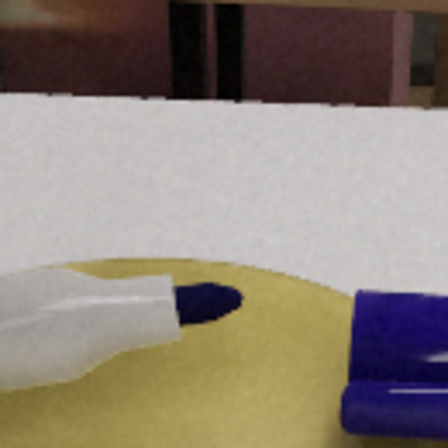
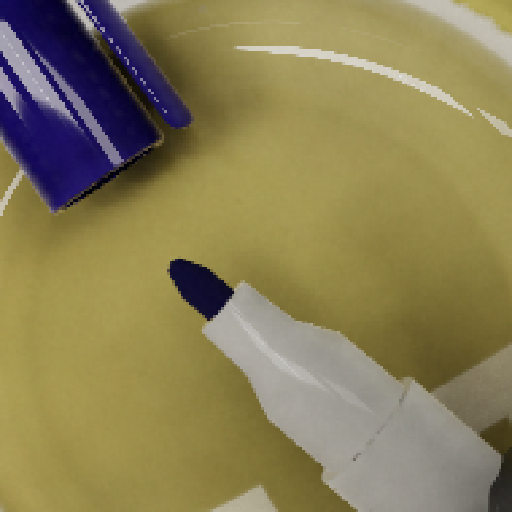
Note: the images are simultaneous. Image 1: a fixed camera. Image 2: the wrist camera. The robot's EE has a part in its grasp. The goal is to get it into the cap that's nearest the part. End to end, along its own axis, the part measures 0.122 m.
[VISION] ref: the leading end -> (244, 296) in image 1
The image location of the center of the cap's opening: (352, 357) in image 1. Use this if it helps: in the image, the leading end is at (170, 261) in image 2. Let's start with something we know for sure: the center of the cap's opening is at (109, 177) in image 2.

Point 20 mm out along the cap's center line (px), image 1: (180, 348)
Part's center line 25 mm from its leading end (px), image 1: (16, 330)
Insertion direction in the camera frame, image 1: [0.99, 0.06, -0.10]
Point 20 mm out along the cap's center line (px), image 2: (208, 319)
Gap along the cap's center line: 11.8 mm
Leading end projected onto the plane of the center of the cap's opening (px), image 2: (108, 173)
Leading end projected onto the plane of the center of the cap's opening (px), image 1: (351, 302)
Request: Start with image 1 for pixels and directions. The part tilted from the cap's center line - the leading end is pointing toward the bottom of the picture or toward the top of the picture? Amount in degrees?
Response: Up, 12°
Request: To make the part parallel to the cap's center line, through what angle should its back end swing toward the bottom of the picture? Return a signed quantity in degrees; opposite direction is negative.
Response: -12
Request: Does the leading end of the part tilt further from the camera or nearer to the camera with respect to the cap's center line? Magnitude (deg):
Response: Further, 9°
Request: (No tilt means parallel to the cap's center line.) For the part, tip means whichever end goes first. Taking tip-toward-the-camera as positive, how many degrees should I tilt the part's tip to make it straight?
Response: 9 degrees
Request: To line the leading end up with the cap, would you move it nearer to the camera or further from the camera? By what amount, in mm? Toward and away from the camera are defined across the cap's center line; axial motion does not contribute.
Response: Further, 7.3 mm
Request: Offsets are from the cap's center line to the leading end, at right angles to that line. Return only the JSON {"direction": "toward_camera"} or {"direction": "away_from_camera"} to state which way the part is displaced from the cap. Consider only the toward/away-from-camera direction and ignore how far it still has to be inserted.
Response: {"direction": "toward_camera"}
